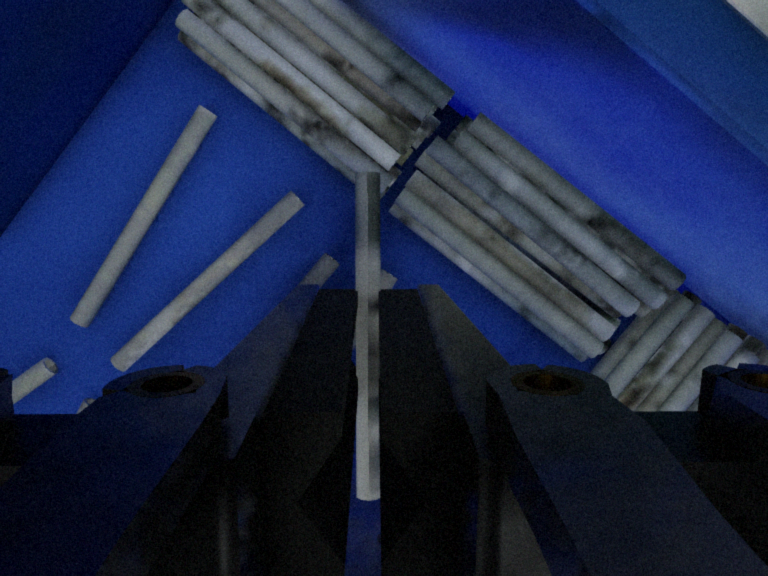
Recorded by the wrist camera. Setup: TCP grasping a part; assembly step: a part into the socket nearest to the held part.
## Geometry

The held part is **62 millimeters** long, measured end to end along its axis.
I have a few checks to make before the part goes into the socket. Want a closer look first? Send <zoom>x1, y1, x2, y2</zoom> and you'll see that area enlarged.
<zoom>200, 286, 490, 576</zoom>
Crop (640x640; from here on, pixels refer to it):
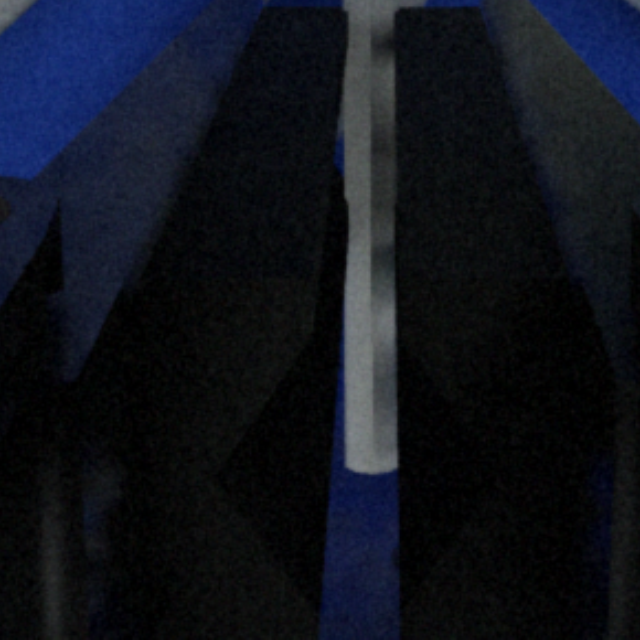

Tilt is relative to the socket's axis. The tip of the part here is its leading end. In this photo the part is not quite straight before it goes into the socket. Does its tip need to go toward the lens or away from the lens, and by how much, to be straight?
Away from the lens, 4°

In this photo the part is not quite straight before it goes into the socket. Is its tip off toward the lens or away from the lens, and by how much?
Toward the lens, 4°

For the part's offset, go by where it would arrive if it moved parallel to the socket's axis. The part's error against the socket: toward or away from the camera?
Away

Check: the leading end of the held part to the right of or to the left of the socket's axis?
left

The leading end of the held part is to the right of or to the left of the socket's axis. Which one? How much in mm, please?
left, 4.9 mm

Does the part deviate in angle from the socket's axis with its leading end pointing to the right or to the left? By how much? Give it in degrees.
left, 1 degree
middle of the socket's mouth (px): (432, 555)
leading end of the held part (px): (373, 463)
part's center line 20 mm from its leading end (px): (371, 236)
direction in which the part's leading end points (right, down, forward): [0.01, 1.00, 0.03]
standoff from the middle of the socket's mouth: 6.4 mm
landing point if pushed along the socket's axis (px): (375, 533)
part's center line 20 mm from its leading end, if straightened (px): (365, 239)
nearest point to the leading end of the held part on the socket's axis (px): (430, 483)
